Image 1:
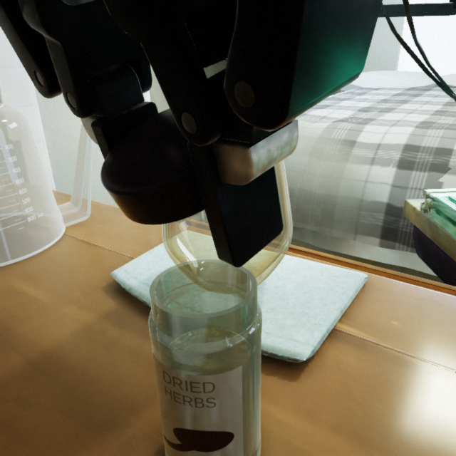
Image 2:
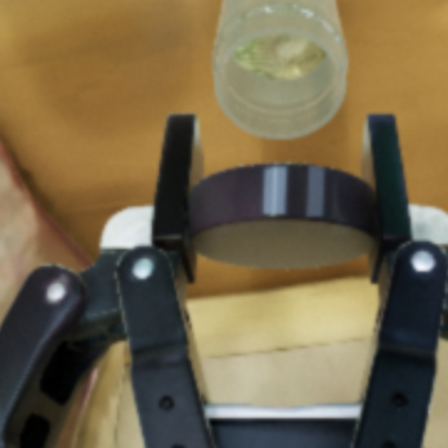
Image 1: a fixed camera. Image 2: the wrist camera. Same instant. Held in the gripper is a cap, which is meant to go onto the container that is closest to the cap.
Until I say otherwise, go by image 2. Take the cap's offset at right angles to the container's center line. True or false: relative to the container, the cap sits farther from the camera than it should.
True

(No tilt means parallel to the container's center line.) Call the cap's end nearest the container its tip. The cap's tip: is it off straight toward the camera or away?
Toward, by 27°.

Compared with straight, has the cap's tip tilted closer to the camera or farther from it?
Closer to the camera.

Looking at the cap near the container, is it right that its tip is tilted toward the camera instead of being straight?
Yes
